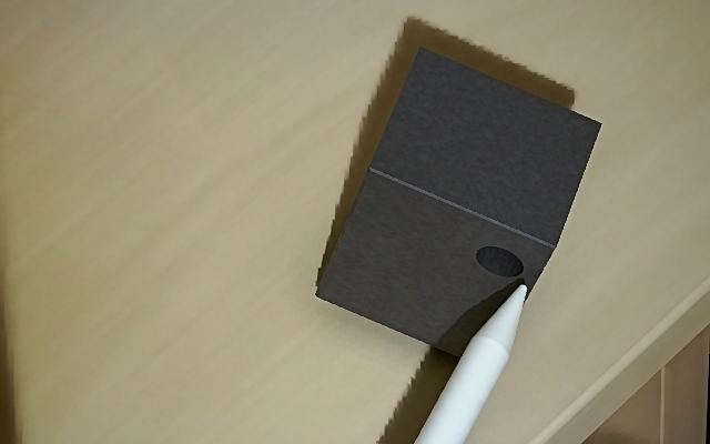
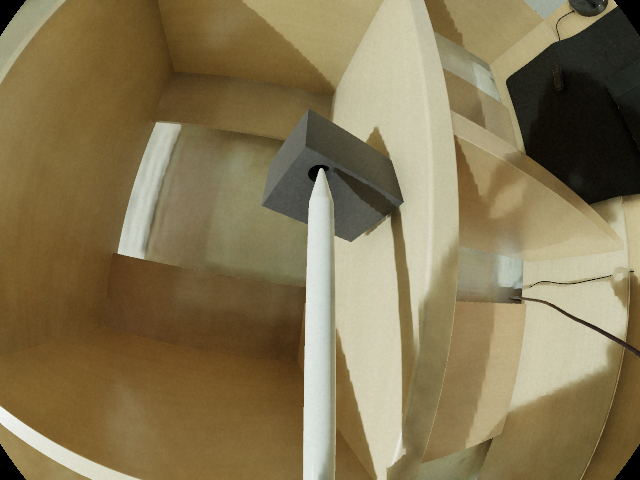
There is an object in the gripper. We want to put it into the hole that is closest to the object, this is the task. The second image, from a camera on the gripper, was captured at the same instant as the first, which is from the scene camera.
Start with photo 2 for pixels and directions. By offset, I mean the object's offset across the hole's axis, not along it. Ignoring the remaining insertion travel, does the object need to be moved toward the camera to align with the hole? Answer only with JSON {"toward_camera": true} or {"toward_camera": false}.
{"toward_camera": false}
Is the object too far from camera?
No
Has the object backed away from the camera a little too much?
No
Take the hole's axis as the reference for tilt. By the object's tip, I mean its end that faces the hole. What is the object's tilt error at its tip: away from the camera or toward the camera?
The tip is off by 8° toward the camera.
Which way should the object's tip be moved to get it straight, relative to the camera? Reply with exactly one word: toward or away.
away
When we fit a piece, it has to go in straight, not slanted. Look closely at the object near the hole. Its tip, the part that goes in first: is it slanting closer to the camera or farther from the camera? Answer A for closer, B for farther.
A
